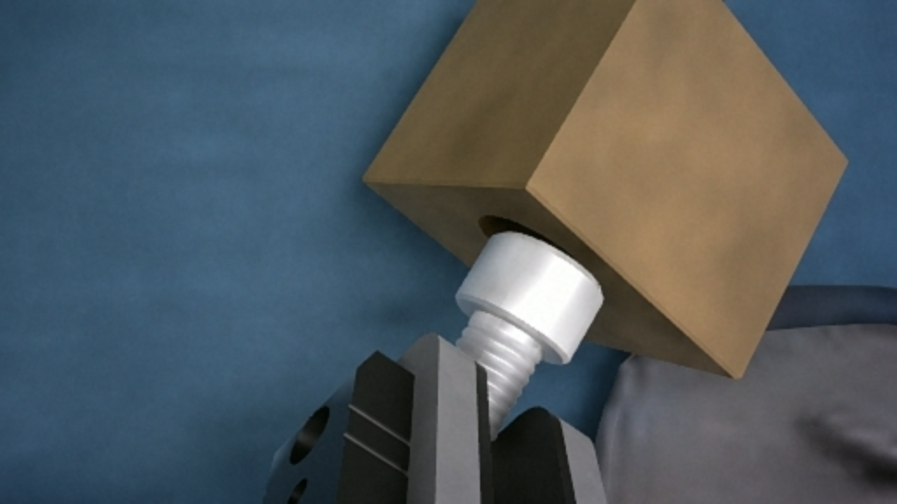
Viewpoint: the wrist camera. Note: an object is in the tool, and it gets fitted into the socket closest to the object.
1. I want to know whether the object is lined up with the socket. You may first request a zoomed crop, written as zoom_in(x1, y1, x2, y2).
zoom_in(370, 120, 730, 480)
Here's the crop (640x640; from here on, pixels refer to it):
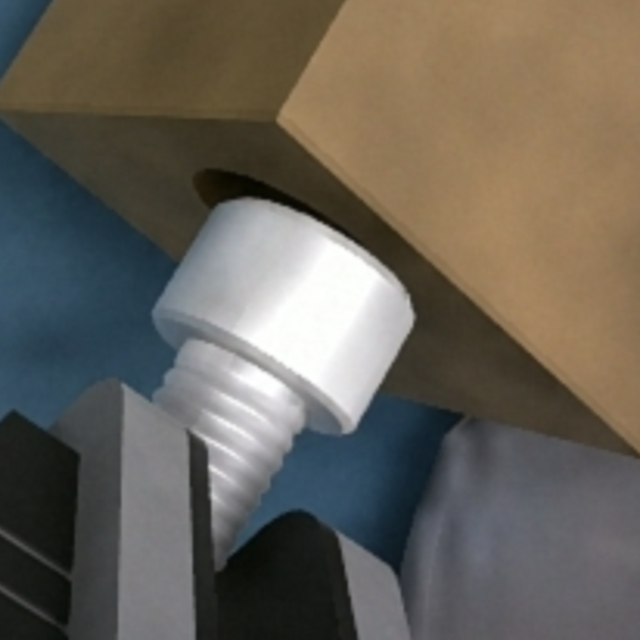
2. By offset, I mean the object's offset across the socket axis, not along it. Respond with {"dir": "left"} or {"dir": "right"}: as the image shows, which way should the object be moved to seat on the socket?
{"dir": "left"}
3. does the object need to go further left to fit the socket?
yes
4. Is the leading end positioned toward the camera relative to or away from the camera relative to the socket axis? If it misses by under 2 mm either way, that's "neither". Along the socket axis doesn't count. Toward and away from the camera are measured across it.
Toward
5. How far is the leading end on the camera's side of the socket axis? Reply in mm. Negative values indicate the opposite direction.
8.9
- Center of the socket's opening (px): (288, 232)
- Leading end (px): (319, 255)
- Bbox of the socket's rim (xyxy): [192, 168, 388, 292]
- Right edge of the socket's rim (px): (386, 288)
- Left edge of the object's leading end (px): (220, 197)
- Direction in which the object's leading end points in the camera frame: [0.51, -0.83, 0.23]
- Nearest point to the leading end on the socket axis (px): (270, 264)
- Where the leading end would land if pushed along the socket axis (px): (339, 220)
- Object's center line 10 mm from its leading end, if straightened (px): (249, 378)
